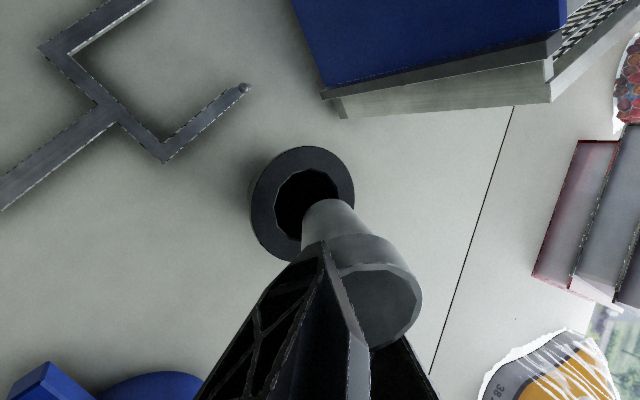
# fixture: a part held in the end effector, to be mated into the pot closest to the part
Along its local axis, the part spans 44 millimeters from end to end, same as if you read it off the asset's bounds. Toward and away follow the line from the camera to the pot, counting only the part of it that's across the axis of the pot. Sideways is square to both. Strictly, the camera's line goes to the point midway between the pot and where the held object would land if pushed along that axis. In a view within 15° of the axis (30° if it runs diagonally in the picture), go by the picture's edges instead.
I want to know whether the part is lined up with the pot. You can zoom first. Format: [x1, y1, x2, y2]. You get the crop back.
[180, 80, 500, 400]
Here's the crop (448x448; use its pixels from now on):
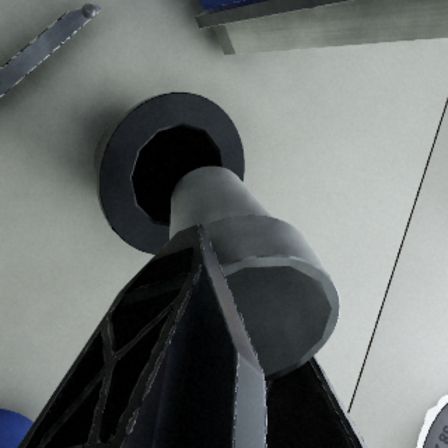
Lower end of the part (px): [208, 198]
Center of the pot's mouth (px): [179, 176]
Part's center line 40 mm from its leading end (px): [247, 311]
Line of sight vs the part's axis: 34°
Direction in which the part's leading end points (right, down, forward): [-0.16, -0.47, 0.87]
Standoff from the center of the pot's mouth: 16 mm
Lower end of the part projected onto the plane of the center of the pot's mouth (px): [178, 185]
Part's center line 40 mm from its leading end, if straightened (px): [322, 248]
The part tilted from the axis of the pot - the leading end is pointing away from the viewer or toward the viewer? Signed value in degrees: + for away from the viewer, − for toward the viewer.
+13
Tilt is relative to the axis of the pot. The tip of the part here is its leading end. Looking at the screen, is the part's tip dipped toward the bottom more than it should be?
No
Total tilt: 27°
